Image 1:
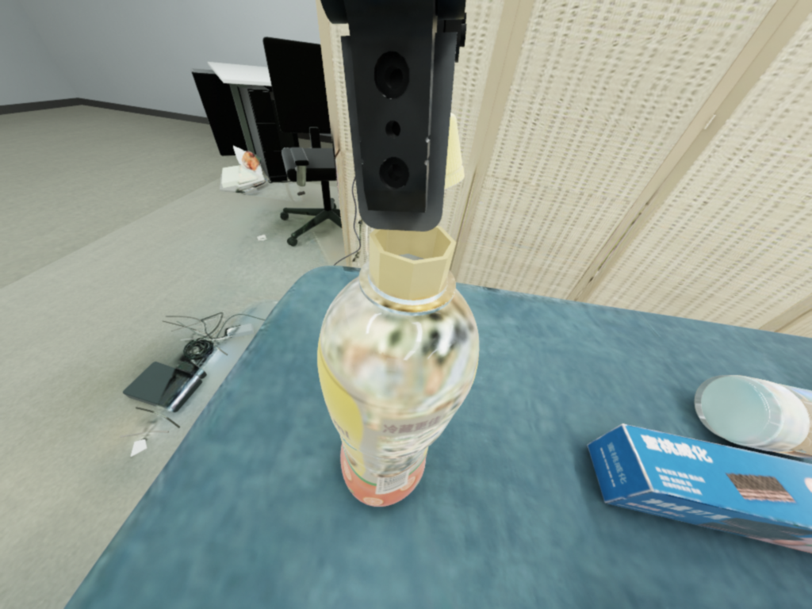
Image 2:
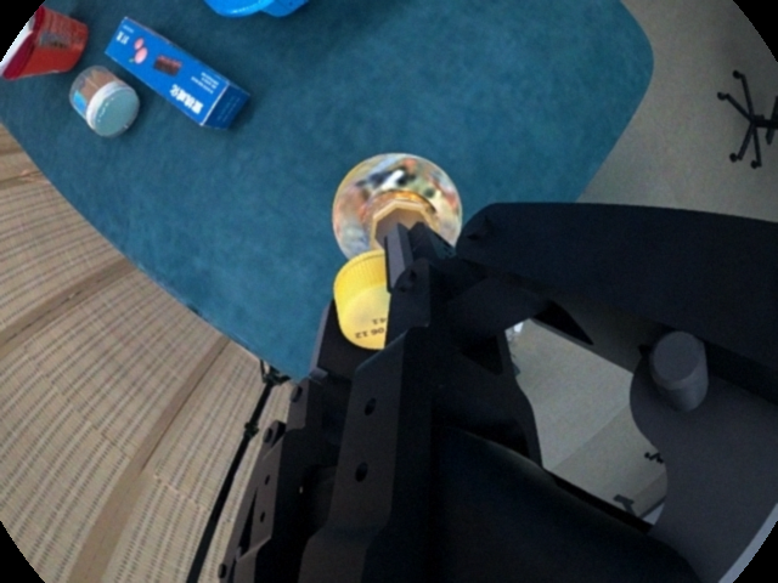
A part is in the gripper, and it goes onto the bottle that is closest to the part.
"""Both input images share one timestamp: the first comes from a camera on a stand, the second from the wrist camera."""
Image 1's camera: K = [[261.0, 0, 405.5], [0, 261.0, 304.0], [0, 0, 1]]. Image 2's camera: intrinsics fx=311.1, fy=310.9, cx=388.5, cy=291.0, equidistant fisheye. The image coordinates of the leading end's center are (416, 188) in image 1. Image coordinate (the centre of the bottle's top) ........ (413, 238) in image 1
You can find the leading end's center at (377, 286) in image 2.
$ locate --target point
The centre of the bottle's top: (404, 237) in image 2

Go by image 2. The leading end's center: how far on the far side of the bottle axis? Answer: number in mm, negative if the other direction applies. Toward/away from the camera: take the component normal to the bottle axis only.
14.8
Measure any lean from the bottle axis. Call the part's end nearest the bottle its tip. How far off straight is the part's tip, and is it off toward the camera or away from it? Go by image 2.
20°, toward the camera
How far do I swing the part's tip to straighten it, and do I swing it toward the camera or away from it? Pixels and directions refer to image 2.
20°, away from the camera
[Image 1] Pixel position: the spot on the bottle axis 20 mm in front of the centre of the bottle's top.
(423, 164)
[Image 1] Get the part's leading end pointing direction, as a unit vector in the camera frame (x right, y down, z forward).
[0.24, 0.81, 0.54]
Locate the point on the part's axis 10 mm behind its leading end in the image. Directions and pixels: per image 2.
(383, 305)
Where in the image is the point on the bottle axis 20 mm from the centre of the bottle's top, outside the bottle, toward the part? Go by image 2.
(408, 252)
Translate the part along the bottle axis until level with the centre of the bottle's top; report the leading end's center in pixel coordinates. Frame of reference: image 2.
(378, 278)
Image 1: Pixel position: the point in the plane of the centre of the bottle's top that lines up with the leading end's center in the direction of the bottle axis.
(413, 211)
